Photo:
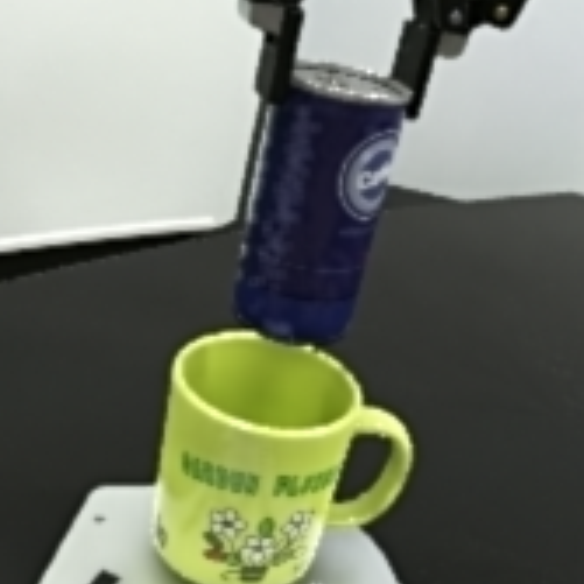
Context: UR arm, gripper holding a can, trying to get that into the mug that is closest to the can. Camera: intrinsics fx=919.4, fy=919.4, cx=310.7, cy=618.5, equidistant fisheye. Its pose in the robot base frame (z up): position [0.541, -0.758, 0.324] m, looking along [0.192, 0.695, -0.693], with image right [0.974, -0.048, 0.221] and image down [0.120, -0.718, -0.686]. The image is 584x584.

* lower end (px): (290, 317)
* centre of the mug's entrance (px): (269, 378)
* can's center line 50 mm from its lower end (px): (314, 210)
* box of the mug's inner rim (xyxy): [182, 335, 354, 429]
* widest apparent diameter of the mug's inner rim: 176 px
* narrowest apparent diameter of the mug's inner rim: 88 px
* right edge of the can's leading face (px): (347, 330)
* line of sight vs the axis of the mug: 60 deg
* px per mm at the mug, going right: 2.2
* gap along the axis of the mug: 33.4 mm
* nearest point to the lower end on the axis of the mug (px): (284, 313)
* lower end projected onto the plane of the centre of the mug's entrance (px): (274, 383)
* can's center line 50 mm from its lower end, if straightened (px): (316, 210)
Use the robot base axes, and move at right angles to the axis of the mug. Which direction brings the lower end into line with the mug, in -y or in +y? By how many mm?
Unclear from this view: probably between 8.0 mm -y and 5.0 mm +y. A closer look or another angle would help.
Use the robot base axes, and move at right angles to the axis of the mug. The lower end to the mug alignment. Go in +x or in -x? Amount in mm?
-x, 2.4 mm
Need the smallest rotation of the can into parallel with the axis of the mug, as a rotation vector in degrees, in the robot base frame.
[0, 1, 0]
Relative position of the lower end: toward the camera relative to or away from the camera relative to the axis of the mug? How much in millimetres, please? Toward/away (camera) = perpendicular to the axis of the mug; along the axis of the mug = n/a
Can't tell exactly from this view: somewhere between 5.0 mm toward and 8.0 mm away. I'd look again from closer, or from another side.
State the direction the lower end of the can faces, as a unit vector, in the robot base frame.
[0.02, 0.01, -1.00]
